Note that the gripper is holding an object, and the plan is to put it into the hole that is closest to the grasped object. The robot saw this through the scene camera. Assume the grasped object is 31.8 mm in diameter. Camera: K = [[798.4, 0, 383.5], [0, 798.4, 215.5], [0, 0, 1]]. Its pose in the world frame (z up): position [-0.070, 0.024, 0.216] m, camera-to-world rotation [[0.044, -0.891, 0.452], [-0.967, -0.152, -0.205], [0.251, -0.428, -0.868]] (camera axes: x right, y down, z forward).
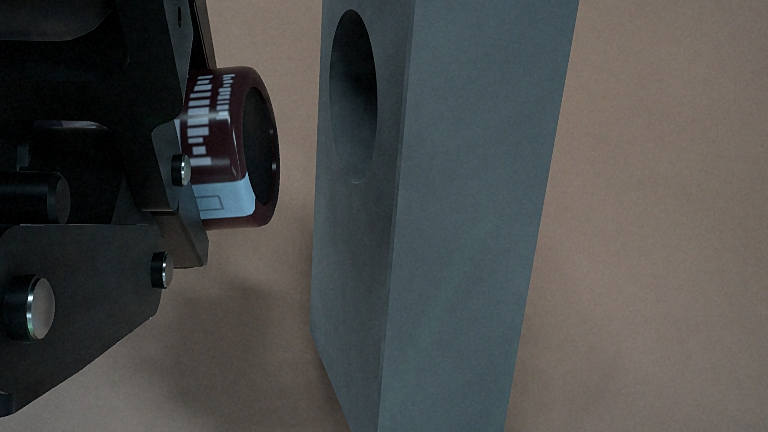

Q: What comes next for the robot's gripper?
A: Tilt the object's rear end 3° up in the image and 25° towards the camera, pivoting on its leading end. Move the object 9.2 mm up in the image and 6.9 mm away from the camera. Then guide it straight in.
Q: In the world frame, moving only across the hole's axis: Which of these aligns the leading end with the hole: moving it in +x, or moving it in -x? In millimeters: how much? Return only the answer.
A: 11.1 mm +x
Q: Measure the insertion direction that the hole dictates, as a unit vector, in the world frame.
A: [0.25, -0.97, 0.00]
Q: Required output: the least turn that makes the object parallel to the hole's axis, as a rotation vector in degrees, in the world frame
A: [22, 6, 10]
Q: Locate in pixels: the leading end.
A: (261, 146)
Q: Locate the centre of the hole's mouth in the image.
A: (350, 97)
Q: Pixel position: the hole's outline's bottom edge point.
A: (354, 183)
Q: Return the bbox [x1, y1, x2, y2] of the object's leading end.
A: [236, 65, 281, 225]
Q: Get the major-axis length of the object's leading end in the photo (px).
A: 161
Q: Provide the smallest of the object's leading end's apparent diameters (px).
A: 43
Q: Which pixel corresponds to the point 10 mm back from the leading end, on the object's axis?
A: (212, 150)
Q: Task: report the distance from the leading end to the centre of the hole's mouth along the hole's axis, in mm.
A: 20.7
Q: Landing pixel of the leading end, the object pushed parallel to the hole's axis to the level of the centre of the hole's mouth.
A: (362, 142)
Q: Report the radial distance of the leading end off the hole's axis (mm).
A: 11.5
